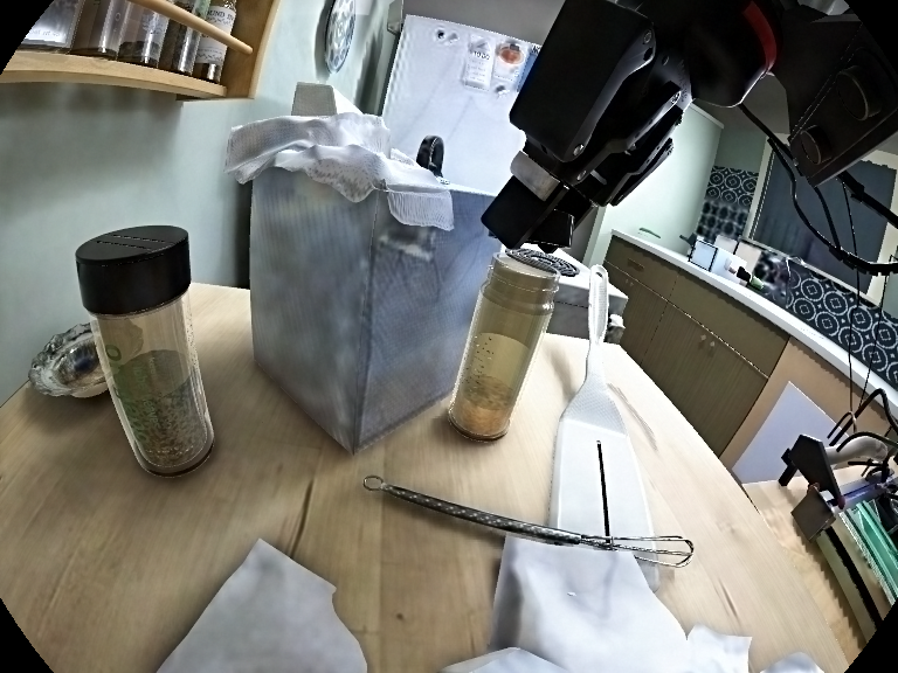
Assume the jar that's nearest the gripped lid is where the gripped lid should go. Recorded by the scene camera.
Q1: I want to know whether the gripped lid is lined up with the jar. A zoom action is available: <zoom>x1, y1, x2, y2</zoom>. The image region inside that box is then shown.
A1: <zoom>450, 180, 580, 310</zoom>
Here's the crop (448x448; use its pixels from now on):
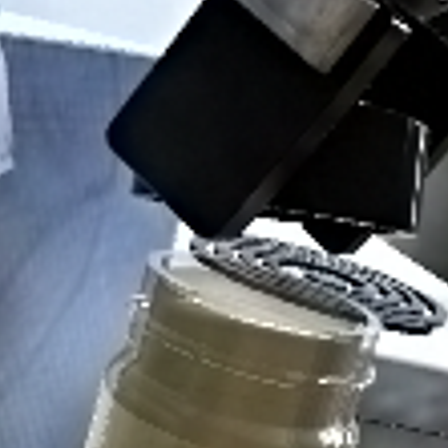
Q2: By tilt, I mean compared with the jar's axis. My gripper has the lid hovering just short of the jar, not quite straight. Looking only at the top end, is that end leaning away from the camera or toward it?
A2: Away from the camera.
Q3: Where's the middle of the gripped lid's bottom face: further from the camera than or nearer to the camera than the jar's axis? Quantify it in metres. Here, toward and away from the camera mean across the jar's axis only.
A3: Can't tell exactly from this view: probably between 0.015 m nearer and 0.002 m nearer. I'd look again from closer, or from another side.
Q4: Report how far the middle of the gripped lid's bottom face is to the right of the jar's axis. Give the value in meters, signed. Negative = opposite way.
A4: -0.002
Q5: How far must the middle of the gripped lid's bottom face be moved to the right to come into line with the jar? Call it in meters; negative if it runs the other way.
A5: 0.002
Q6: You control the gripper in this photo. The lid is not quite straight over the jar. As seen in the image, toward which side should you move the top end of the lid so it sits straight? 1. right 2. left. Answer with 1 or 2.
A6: 1
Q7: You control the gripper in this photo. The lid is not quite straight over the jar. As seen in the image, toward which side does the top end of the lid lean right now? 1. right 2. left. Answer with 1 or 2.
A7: 2
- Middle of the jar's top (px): [265, 289]
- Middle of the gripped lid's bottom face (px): [274, 215]
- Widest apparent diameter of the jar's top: 244 px
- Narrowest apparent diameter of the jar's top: 49 px
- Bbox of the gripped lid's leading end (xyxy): [130, 195, 417, 238]
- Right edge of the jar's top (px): [383, 325]
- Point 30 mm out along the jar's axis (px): [319, 94]
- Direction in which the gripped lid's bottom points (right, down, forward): [-0.11, 0.96, 0.25]
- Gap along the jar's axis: 0.012 m
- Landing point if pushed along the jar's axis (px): [253, 291]
